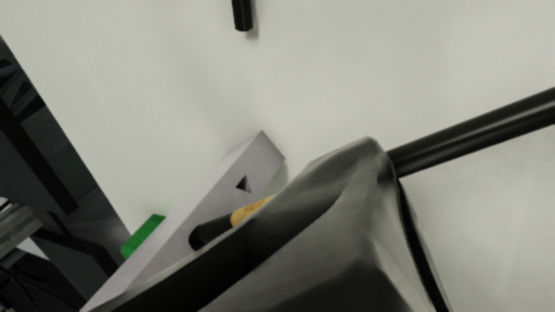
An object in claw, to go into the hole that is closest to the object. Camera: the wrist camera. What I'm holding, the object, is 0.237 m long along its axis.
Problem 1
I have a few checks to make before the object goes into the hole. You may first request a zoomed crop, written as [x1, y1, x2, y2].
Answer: [160, 160, 270, 270]
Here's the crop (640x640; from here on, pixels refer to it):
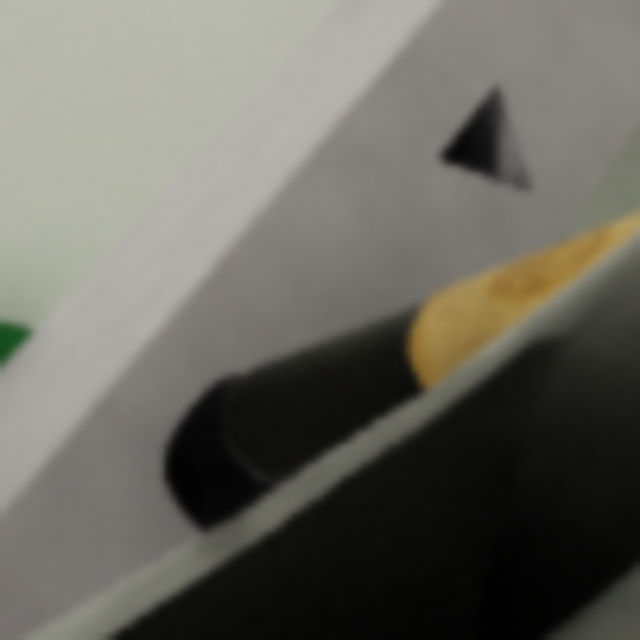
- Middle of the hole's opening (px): (246, 464)
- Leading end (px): (259, 427)
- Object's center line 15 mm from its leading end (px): (428, 365)
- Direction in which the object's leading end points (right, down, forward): [-0.77, 0.36, 0.53]
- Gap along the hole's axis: 1.7 mm
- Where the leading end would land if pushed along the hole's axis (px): (246, 432)
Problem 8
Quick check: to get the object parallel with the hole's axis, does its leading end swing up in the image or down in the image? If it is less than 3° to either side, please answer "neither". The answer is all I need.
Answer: neither
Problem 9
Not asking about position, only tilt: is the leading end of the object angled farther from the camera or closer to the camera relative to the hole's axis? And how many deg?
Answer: Closer, 10°
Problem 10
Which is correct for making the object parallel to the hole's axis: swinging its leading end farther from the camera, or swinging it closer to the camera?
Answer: Farther
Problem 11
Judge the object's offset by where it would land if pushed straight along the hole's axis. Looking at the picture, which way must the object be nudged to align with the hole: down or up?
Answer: Down
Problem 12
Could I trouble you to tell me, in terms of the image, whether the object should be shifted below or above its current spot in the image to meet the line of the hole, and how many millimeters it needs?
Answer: Below, 1.9 mm
